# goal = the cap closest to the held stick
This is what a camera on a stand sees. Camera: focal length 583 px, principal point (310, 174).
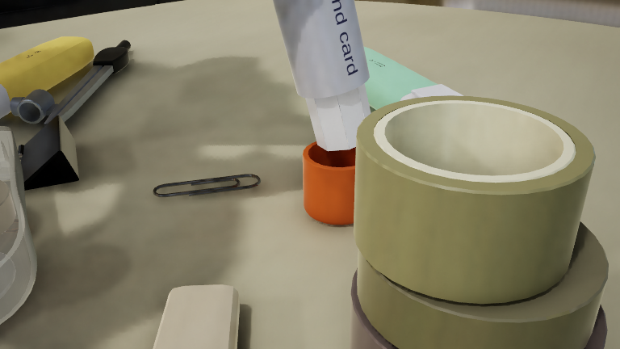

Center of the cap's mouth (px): (339, 152)
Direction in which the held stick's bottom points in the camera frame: [0.24, 0.87, 0.44]
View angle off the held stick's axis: 67°
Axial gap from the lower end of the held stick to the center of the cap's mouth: 5.0 mm
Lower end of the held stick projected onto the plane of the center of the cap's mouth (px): (345, 153)
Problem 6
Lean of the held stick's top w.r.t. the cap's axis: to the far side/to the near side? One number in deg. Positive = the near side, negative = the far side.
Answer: -1
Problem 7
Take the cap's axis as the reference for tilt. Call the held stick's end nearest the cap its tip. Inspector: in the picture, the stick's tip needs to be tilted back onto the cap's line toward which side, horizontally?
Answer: Left
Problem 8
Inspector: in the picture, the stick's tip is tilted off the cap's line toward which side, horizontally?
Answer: Right
